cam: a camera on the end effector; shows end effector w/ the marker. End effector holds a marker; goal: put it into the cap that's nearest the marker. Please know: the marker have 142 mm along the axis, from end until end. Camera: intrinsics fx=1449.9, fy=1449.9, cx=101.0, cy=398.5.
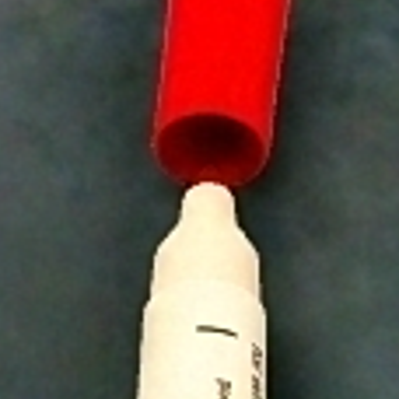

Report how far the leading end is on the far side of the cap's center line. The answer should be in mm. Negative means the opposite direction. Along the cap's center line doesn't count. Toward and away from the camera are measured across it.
-0.2
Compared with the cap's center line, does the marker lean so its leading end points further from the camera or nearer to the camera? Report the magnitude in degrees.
5 deg further
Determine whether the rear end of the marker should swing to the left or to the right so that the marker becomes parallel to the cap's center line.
Left
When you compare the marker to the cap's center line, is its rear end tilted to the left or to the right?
Right
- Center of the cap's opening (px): [210, 150]
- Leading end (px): [209, 169]
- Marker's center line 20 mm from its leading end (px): [205, 282]
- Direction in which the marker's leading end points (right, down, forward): [0.07, -0.78, 0.62]
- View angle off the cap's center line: 47 deg
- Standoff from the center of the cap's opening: 3.5 mm
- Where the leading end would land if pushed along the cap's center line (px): [211, 150]
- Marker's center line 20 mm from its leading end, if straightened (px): [194, 290]
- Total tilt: 6 deg
